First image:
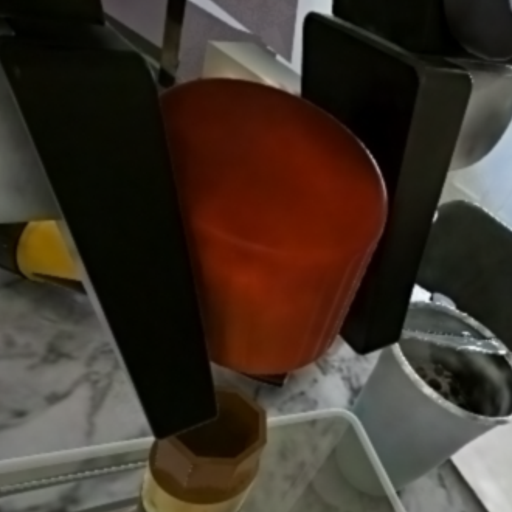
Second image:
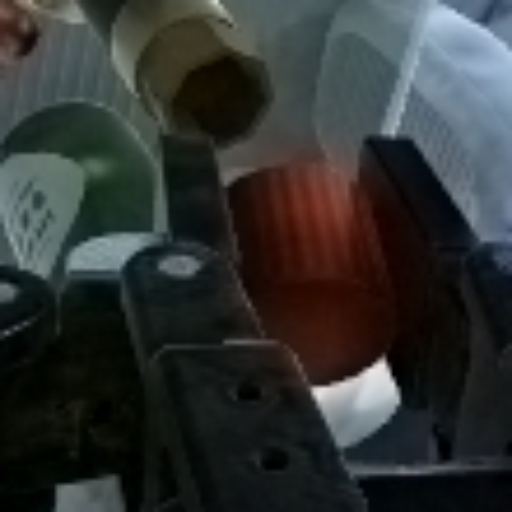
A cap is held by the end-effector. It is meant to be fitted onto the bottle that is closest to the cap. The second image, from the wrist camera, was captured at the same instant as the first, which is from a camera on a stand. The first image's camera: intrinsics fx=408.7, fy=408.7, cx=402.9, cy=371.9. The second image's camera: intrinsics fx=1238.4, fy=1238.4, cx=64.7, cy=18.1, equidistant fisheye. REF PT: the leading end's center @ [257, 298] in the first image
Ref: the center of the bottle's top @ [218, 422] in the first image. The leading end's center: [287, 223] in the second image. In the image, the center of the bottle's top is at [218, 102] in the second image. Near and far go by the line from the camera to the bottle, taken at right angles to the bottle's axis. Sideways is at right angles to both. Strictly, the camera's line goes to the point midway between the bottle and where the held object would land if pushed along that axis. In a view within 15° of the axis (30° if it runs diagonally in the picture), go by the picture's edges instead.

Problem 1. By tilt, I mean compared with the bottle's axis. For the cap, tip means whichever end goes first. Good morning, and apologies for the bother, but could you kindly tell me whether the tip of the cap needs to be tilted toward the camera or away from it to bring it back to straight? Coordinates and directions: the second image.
Away

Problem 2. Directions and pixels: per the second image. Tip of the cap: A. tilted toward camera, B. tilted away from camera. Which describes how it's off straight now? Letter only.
A

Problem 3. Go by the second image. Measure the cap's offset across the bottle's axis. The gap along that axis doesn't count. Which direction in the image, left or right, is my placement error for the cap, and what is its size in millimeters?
Left, 1.6 mm

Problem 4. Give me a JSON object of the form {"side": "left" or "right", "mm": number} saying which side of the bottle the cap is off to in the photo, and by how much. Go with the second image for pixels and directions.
{"side": "left", "mm": 1.6}

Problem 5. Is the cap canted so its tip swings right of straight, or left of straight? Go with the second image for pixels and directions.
Right

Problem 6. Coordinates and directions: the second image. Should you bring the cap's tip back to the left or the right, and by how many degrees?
The left, 17°
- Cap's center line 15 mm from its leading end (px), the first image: [277, 220]
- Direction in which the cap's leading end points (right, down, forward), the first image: [-0.43, 0.40, 0.81]
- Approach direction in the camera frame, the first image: [-0.48, 0.63, 0.61]
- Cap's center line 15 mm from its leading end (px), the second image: [302, 309]
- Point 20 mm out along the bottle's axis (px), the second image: [264, 169]
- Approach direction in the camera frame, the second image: [-0.23, -0.42, 0.88]
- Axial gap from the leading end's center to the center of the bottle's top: 32.1 mm
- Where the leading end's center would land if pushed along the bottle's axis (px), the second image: [209, 108]
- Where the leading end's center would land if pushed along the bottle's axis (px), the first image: [212, 428]
